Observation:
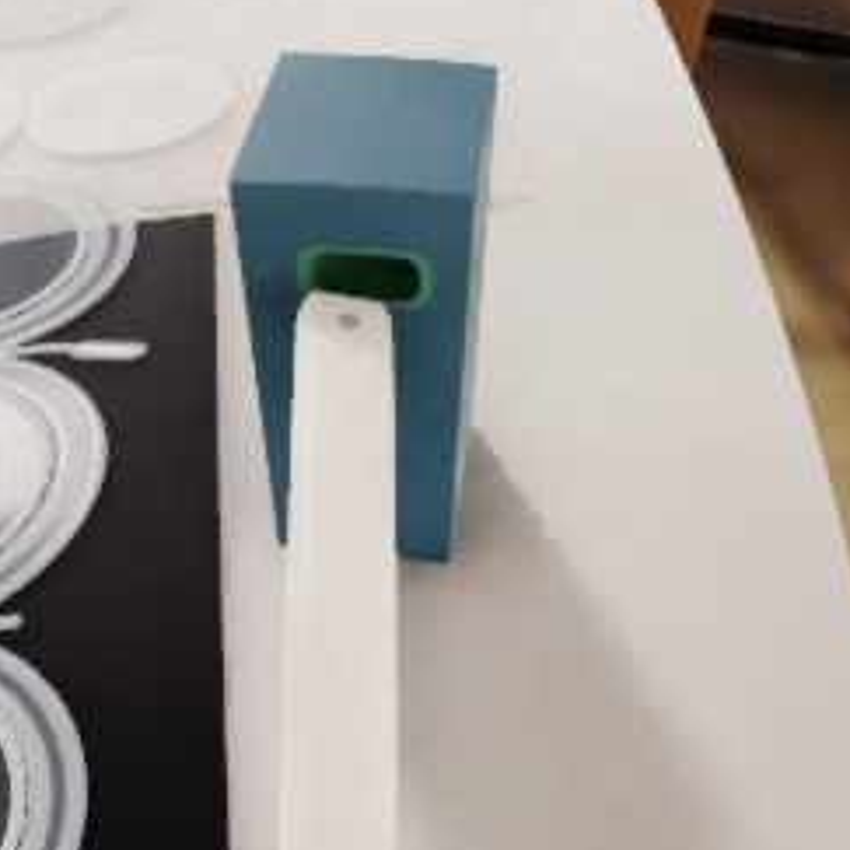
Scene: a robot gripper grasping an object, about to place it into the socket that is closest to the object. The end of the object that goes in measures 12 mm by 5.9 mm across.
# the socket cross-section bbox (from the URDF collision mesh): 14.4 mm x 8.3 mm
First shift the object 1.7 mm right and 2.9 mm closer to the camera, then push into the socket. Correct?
Not yet. Swing the object's tail end 8 degrees left and 3 degrees farther from the camera, pivoting on its leading end. Roll it 15 degrees counterclockwise, as seen from its tail end. Then make that move, and guide it straight in.
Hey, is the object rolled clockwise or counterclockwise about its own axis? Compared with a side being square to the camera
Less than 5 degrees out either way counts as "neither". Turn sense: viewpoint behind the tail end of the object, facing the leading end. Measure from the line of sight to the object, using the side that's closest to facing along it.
Clockwise
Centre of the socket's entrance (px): [364, 277]
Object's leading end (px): [344, 304]
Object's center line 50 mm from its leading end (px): [341, 583]
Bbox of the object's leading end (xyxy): [302, 287, 386, 322]
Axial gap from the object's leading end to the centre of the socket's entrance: 3.5 mm
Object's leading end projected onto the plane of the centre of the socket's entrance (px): [348, 289]
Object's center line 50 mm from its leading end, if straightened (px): [276, 585]
